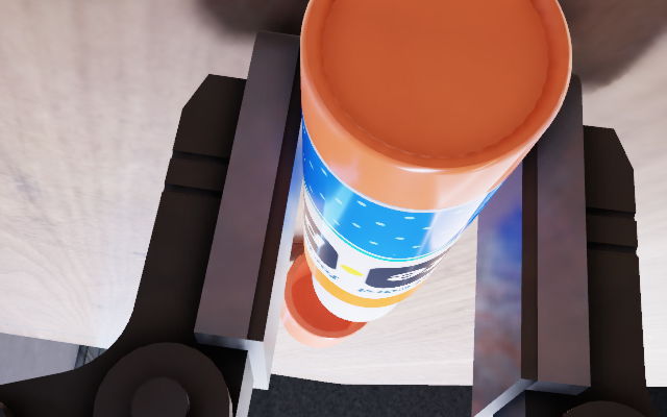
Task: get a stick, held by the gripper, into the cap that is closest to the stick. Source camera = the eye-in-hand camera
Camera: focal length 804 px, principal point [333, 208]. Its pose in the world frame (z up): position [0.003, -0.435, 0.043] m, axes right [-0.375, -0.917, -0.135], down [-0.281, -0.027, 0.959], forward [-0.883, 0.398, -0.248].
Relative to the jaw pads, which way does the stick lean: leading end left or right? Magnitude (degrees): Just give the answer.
0°
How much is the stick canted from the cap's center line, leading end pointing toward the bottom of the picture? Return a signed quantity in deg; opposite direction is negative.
2
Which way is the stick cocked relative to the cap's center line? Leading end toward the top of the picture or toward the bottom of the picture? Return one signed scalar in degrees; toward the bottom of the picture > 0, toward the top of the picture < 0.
2
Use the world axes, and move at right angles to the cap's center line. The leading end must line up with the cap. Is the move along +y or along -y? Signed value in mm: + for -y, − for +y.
-2.1
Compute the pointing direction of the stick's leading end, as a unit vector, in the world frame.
[-0.91, 0.41, 0.02]
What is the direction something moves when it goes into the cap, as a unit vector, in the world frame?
[-0.88, 0.48, 0.00]
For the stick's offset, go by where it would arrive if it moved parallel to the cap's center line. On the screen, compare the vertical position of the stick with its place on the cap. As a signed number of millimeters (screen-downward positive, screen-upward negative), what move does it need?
-1.4 mm
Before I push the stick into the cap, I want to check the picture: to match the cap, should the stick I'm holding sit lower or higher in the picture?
higher
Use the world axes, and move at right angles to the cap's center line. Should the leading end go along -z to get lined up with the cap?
Yes
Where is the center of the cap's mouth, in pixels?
[332, 290]
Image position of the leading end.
[359, 274]
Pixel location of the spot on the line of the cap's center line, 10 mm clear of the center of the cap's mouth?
[336, 285]
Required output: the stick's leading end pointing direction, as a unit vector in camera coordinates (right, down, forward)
[-0.03, 0.26, 0.96]
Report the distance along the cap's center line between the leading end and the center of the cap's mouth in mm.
Hard to tell from nearly end-on: about 26 to 48 mm. A side view would settle it.
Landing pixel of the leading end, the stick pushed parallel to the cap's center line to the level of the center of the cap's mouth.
[340, 296]
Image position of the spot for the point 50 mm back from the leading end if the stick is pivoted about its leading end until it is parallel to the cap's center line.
[402, 224]
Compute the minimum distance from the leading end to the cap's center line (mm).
2.7 mm
